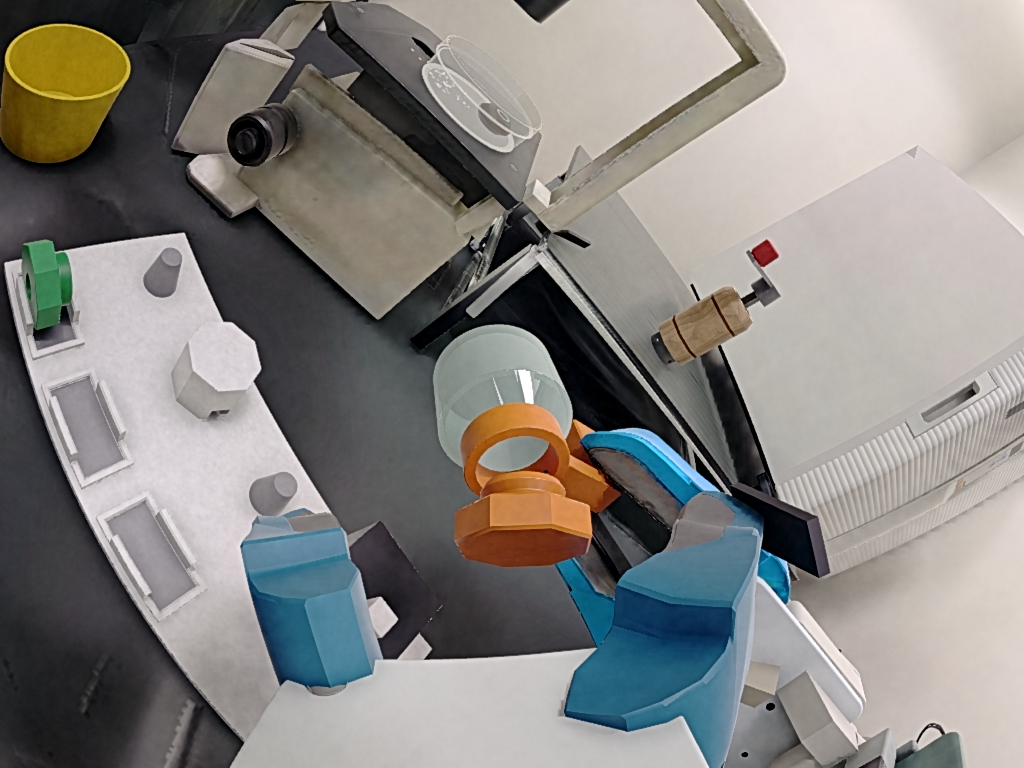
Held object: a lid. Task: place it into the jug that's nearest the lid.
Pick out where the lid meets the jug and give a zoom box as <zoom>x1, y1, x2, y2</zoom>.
<zoom>410, 390, 600, 580</zoom>
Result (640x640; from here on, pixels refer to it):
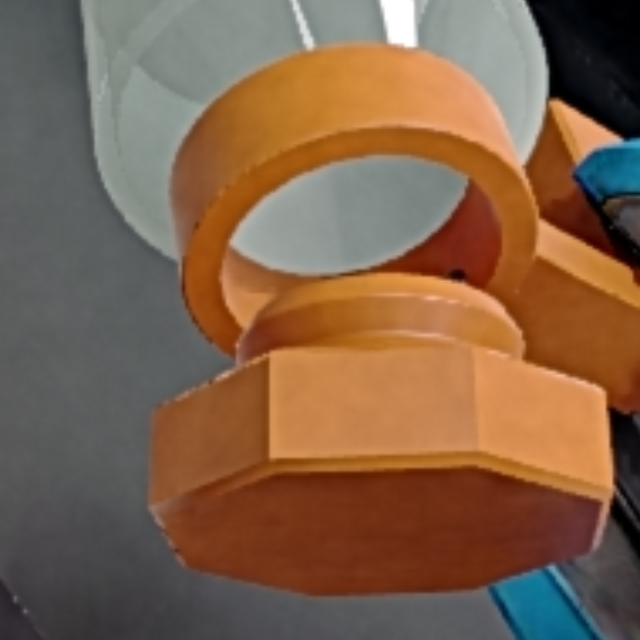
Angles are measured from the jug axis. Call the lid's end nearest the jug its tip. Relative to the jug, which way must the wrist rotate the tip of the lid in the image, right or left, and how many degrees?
Left, 12 degrees
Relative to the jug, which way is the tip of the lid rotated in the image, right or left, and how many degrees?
Right, 12 degrees
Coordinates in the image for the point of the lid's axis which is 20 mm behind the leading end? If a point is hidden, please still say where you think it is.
[384, 511]
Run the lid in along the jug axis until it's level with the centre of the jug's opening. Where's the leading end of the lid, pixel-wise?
[361, 264]
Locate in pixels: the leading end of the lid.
[379, 331]
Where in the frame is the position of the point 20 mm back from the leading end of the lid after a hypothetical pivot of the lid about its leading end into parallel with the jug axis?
[420, 480]
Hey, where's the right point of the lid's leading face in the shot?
[516, 321]
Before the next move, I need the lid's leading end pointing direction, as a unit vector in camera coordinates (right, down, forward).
[-0.01, -0.80, 0.60]
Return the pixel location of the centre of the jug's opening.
[363, 263]
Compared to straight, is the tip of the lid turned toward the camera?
Yes
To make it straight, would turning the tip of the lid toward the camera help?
No
